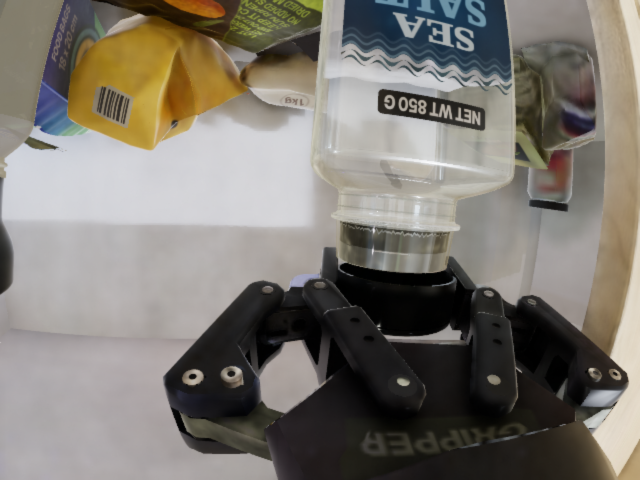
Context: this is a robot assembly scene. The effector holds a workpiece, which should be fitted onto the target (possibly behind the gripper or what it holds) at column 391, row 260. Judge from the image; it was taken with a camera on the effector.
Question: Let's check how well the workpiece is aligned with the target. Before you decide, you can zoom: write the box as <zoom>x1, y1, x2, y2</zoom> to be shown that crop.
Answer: <zoom>300, 160, 530, 390</zoom>
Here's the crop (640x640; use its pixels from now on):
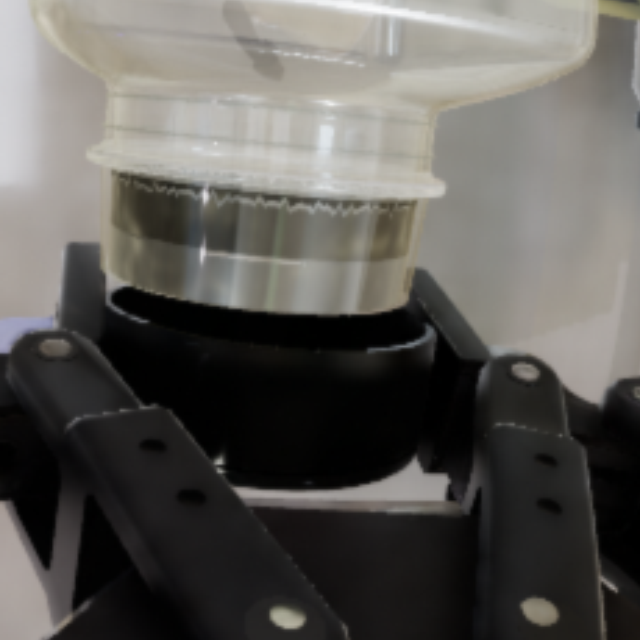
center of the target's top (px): (254, 279)
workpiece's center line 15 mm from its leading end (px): (258, 398)
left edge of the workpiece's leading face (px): (102, 291)
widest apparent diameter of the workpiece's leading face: 338 px
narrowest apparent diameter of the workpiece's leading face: 66 px
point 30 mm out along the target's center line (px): (232, 457)
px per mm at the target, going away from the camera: 1.1
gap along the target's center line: 5.2 mm
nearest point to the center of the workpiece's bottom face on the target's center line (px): (250, 311)
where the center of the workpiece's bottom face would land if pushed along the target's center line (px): (272, 277)
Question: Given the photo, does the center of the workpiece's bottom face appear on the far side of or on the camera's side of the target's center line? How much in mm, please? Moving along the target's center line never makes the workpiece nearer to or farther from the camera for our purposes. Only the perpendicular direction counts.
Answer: Unclear from this view: somewhere between 0.0 mm and 11.0 mm to the far side. I'd look again from closer, or from another side.
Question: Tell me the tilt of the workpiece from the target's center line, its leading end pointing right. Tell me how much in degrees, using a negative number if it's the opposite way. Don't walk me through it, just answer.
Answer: 0
